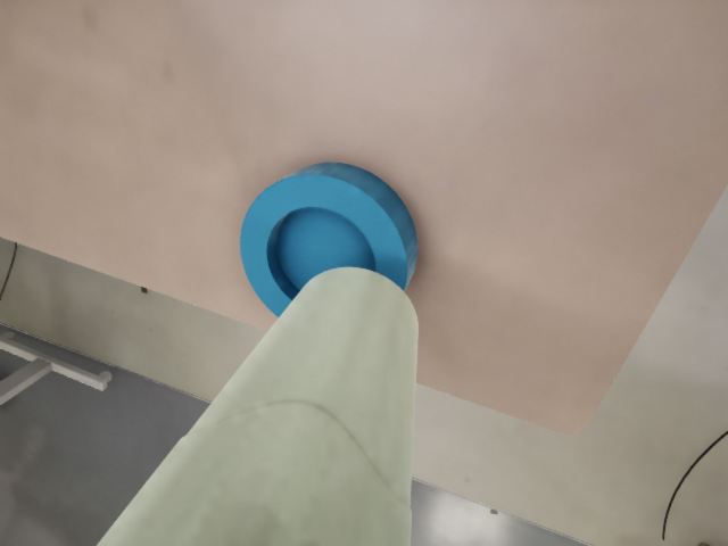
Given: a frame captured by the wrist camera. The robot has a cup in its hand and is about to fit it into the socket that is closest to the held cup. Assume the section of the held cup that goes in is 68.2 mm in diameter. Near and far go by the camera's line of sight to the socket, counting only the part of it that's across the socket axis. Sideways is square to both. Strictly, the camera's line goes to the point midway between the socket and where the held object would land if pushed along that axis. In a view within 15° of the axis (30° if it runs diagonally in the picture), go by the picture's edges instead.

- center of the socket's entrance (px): (319, 263)
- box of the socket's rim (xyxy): [266, 206, 375, 313]
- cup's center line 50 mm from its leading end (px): (333, 383)
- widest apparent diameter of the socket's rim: 117 px
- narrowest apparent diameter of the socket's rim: 98 px
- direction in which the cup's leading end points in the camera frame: [0.19, -0.46, 0.87]
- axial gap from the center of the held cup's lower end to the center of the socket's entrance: 32.7 mm
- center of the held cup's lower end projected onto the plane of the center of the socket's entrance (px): (372, 293)
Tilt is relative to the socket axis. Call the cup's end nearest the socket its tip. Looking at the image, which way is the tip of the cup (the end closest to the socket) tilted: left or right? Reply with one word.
left
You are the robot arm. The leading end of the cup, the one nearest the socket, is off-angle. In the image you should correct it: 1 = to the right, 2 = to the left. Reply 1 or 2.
1
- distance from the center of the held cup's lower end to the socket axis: 36.2 mm
